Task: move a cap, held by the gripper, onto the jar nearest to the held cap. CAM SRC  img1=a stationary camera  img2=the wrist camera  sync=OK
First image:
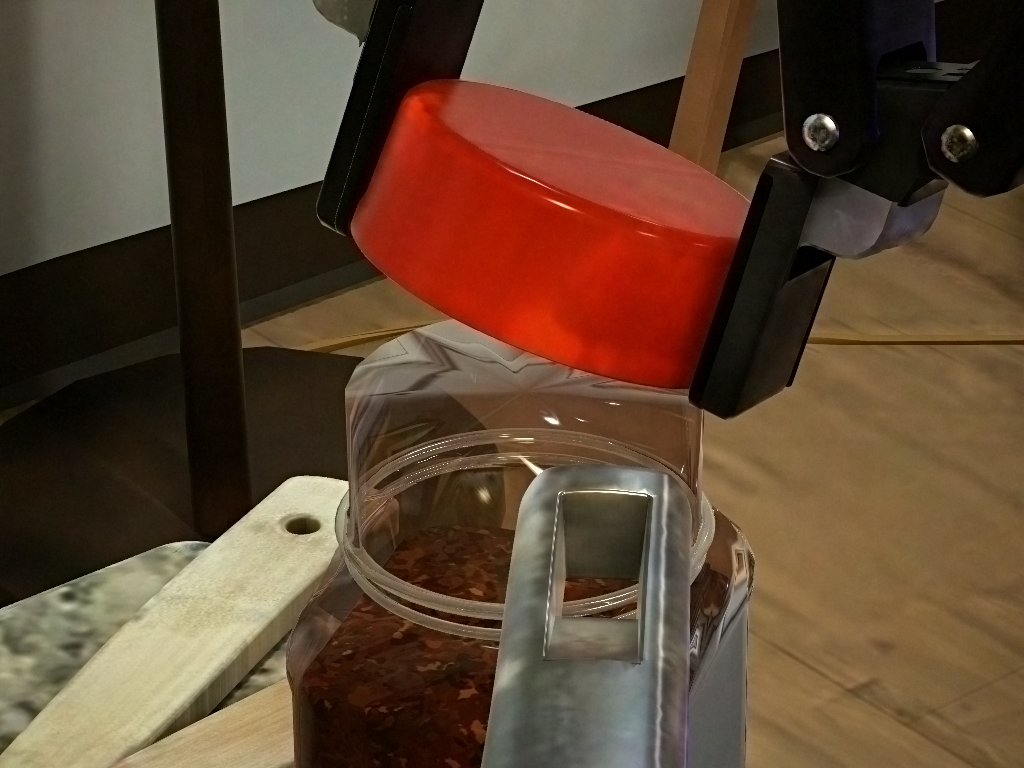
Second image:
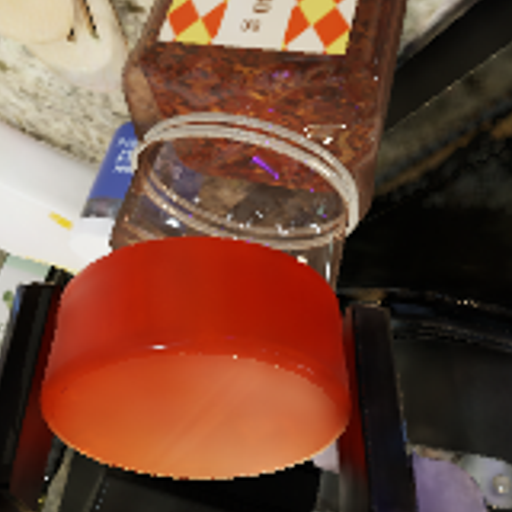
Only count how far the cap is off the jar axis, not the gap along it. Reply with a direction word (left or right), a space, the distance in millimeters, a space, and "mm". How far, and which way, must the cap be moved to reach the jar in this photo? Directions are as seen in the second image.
right 1.0 mm

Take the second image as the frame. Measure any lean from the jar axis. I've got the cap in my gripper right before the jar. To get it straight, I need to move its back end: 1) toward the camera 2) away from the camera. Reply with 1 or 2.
2

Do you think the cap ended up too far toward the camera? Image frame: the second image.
Yes

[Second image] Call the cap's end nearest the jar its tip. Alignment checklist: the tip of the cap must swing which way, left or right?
right

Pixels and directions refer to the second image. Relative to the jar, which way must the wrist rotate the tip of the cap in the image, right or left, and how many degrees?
Right, 12 degrees
